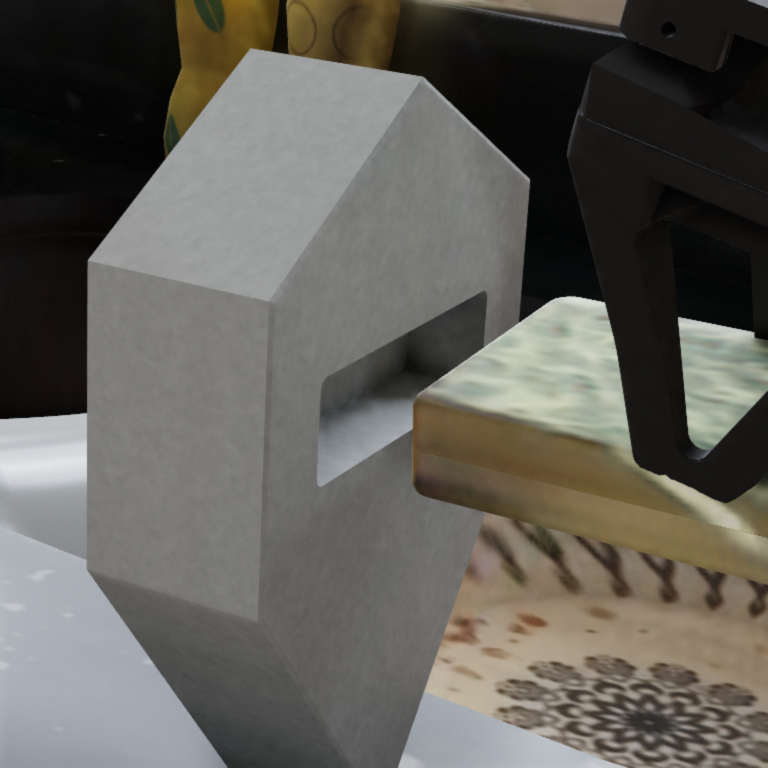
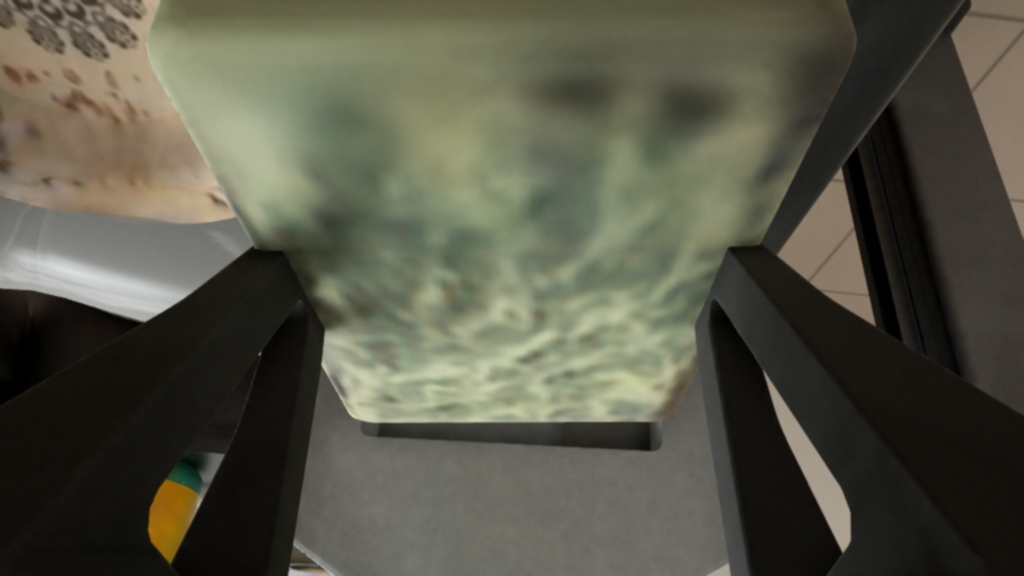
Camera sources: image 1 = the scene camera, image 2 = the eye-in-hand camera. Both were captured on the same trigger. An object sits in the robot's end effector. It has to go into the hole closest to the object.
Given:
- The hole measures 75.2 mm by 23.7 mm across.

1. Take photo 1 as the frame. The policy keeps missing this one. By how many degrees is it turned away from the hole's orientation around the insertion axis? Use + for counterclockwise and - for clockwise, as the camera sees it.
3°
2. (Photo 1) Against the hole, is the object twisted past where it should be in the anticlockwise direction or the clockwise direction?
anticlockwise
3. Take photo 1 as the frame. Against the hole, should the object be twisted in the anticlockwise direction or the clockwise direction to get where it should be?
clockwise
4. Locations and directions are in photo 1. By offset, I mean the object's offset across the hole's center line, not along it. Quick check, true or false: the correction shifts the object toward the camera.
False
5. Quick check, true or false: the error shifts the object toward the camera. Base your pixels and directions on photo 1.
True
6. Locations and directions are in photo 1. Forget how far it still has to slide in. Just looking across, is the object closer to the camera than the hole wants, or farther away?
closer
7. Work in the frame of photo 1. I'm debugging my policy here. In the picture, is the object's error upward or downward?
Upward
